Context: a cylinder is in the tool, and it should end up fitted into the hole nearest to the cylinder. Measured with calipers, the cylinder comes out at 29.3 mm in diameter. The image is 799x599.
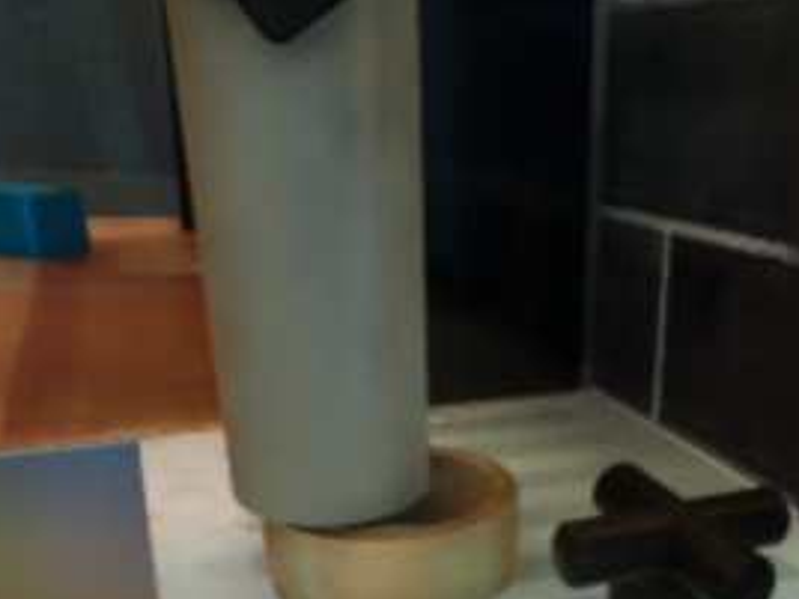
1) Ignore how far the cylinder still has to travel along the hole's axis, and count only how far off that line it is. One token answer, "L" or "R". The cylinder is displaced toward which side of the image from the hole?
L
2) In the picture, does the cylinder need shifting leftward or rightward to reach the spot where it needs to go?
It needs shifting rightward.
